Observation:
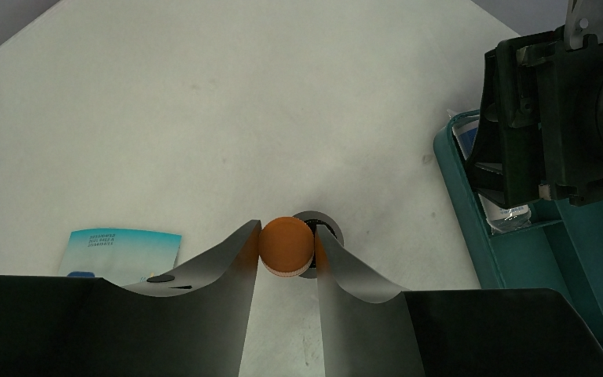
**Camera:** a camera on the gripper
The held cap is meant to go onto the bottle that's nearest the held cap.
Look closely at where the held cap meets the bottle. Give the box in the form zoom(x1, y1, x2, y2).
zoom(200, 190, 350, 340)
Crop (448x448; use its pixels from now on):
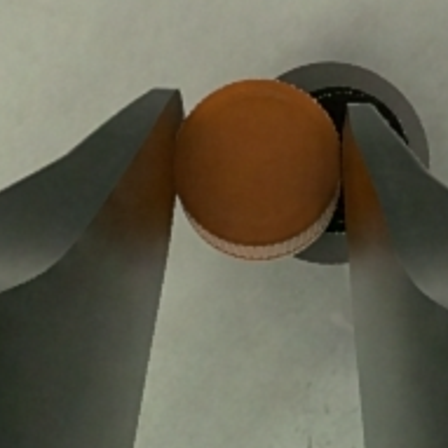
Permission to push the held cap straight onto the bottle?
Not yet. Swing the held cap's back end 12.1 degrees down in the image, pivoting on its leading end. Move the held cap 16 mm right and 4 mm up in the image. Then push it straight on.
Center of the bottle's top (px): [345, 156]
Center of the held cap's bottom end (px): [260, 179]
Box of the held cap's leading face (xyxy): [179, 102, 340, 262]
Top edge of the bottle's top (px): [344, 91]
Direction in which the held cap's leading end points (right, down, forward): [-0.01, 0.41, 0.91]
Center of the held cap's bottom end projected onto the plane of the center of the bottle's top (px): [260, 179]
